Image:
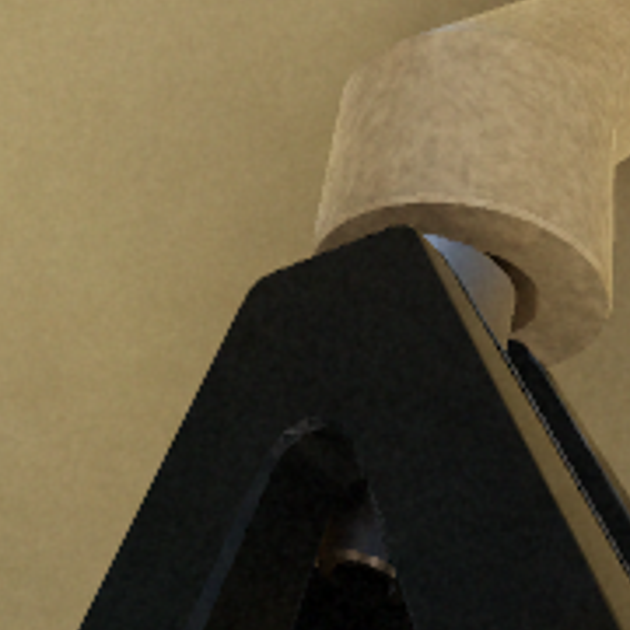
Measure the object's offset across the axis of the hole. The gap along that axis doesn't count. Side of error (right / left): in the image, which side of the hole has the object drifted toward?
Left
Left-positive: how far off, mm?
1.6 mm
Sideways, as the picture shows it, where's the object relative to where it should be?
Too far left
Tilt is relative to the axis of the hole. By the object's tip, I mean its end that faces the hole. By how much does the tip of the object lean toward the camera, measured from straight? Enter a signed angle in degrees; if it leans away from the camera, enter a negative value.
3°
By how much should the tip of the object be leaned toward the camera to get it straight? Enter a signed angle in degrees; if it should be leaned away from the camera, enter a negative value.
-3°
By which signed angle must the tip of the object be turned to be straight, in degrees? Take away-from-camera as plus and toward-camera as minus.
+3°
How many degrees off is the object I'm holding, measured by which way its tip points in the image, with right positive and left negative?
6°
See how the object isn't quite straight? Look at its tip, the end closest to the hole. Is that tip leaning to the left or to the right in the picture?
Right
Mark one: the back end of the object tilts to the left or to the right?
left
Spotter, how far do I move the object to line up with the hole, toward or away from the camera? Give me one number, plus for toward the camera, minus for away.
-6.7 mm
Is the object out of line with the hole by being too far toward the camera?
Yes
